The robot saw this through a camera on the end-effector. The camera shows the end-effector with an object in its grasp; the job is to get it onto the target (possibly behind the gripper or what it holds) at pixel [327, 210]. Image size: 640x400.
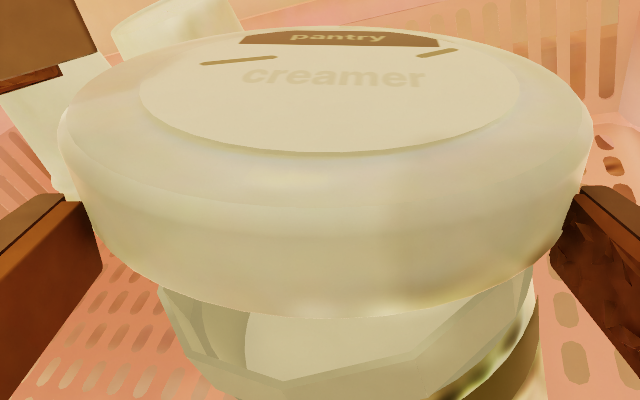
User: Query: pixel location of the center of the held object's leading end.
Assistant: [326, 155]
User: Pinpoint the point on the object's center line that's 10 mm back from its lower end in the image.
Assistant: [326, 108]
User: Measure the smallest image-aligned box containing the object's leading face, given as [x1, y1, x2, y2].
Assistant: [89, 83, 570, 326]
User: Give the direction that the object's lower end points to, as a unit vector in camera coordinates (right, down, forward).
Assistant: [0.01, 0.84, 0.55]
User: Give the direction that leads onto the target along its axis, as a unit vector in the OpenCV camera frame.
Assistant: [0.31, 0.74, 0.60]
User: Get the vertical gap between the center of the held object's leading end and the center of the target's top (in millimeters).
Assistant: 13.6 mm
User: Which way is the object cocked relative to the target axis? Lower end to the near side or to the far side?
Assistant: near side
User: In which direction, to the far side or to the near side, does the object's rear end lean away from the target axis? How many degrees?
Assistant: far side, 2°
